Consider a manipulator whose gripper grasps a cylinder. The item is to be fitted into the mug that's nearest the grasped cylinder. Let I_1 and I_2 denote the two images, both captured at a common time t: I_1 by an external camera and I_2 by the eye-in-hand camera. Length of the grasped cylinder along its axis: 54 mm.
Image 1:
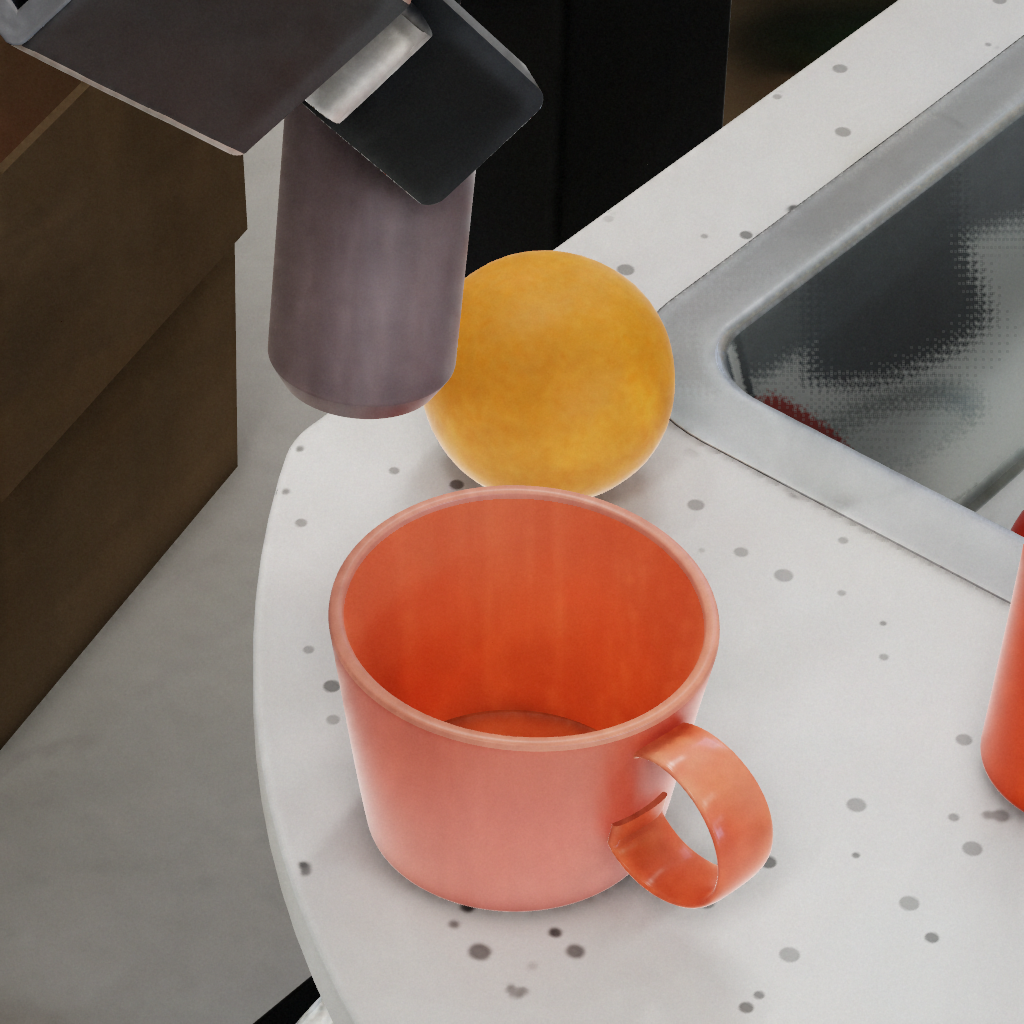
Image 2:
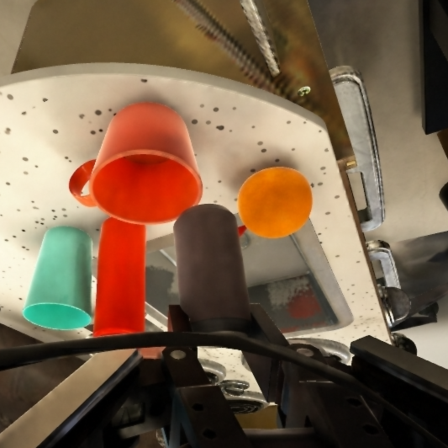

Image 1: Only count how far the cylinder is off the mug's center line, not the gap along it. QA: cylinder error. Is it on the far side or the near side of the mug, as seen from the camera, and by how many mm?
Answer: Far side, 19.1 mm

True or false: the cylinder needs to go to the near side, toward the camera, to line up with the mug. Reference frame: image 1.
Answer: True

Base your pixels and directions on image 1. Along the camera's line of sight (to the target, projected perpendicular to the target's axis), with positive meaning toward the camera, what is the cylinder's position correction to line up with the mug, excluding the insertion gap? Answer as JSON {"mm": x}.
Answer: {"mm": 19.1}

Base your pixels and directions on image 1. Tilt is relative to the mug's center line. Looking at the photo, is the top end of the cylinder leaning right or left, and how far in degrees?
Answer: Right, 4°

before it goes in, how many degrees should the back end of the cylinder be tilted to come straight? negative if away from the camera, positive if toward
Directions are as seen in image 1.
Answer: +6°

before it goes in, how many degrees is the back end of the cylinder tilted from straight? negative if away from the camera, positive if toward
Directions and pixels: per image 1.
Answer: -6°

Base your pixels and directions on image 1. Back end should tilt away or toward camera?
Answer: toward

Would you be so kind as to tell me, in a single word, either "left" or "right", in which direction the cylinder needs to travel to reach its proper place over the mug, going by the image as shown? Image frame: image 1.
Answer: right

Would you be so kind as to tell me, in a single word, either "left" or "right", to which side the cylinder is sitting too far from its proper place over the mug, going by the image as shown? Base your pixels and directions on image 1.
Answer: left
